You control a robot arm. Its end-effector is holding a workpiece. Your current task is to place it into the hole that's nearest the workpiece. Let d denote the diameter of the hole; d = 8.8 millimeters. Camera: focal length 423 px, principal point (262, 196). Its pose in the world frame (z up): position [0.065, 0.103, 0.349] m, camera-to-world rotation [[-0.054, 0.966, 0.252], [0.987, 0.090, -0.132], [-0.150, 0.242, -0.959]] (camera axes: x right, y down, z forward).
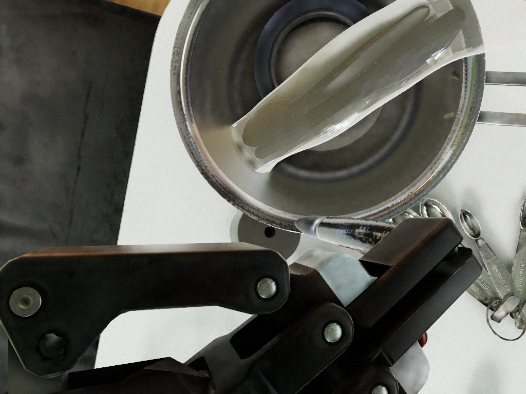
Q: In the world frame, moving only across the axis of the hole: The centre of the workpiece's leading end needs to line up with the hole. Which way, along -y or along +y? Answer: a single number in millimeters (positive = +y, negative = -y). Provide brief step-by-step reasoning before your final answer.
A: Move right ≈ 4.0 mm, along [0.03, 0.93, -0.37]
Move toward the bottom of the picture ≈ 4.9 mm, along [0.94, 0.10, 0.32]
y: 4.0 × 0.93 + 4.9 × 0.1 = 4.2 mm
Answer: +4.2

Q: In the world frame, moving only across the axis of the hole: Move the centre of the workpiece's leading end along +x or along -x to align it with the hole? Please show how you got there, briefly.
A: Move right ≈ 4.0 mm, along [0.03, 0.93, -0.37]
Move toward the bottom of the picture ≈ 4.9 mm, along [0.94, 0.10, 0.32]
x: 4.0 × 0.03 + 4.9 × 0.94 = 4.7 mm
Answer: +x

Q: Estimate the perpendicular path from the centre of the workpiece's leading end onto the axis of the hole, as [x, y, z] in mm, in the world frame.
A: [4.8, 4.2, 0.1]

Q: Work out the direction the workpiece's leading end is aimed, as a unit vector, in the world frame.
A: [0.26, -0.34, -0.90]

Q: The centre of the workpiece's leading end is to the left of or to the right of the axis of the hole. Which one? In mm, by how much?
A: 4.0 mm left

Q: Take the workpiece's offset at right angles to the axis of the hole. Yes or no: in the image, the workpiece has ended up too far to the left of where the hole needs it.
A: Yes

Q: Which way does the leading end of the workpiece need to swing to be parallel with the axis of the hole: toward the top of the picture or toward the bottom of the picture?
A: Down

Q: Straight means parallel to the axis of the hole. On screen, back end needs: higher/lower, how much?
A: Higher, 4°

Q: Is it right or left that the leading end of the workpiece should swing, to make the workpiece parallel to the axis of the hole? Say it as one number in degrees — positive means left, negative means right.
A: +2

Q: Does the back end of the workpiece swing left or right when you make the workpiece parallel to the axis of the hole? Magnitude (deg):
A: 2° right

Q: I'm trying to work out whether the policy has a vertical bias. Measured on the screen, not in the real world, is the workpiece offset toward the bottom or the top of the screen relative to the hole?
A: Top

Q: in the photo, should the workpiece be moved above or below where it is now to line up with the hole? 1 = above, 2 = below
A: 2
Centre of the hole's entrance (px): (269, 231)
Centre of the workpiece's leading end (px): (296, 223)
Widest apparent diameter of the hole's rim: 12 px
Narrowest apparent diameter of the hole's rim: 11 px
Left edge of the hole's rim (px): (264, 231)
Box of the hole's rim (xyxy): [264, 226, 275, 237]
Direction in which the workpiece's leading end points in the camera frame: [-0.21, 0.01, 0.98]

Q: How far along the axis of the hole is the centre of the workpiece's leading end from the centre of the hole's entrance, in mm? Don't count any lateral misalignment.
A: Unclear from this far: roughly 47 to 80 mm. A closer look would help.
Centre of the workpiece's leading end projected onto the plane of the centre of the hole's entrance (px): (264, 225)
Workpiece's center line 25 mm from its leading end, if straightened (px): (311, 222)
